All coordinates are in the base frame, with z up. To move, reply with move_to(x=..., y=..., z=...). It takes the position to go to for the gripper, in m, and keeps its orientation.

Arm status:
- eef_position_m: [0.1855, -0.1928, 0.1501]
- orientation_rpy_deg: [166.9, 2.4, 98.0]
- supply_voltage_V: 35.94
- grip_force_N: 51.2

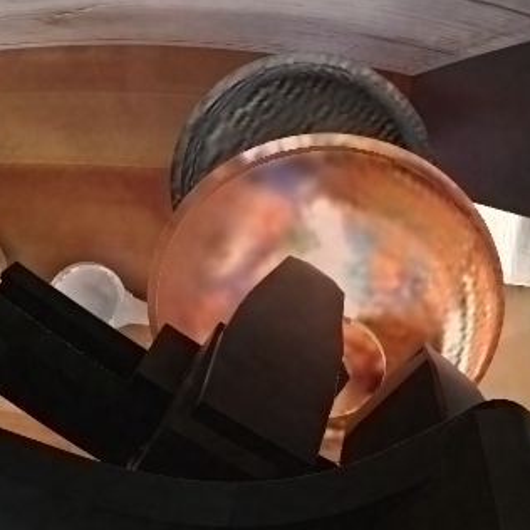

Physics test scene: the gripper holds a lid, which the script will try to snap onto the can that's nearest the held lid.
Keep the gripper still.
move_to(x=0.1855, y=-0.1928, z=0.1501)
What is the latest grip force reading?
51.2 N
